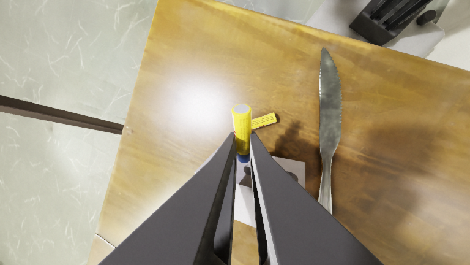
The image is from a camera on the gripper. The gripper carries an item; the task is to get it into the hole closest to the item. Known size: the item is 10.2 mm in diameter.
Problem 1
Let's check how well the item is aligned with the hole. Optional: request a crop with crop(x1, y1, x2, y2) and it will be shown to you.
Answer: crop(210, 90, 310, 190)
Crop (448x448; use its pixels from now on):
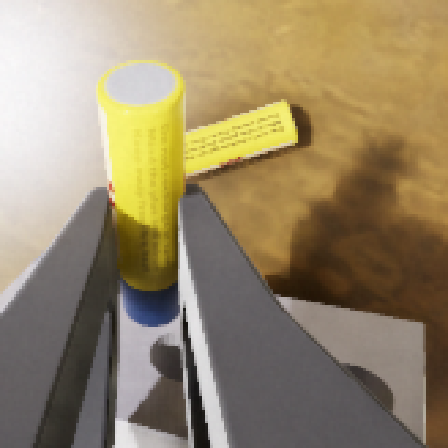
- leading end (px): x=153, y=304
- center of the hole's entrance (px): x=188, y=354
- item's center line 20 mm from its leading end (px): x=148, y=223
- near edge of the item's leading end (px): x=153, y=331
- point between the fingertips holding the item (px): x=146, y=216
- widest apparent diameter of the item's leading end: 62 px
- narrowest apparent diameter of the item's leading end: 52 px
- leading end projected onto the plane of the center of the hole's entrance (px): x=155, y=357

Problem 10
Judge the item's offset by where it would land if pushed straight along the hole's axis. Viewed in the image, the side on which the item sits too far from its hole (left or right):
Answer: Left

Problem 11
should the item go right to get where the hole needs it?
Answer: yes

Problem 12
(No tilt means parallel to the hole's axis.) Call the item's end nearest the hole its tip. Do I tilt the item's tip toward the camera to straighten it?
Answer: Yes.
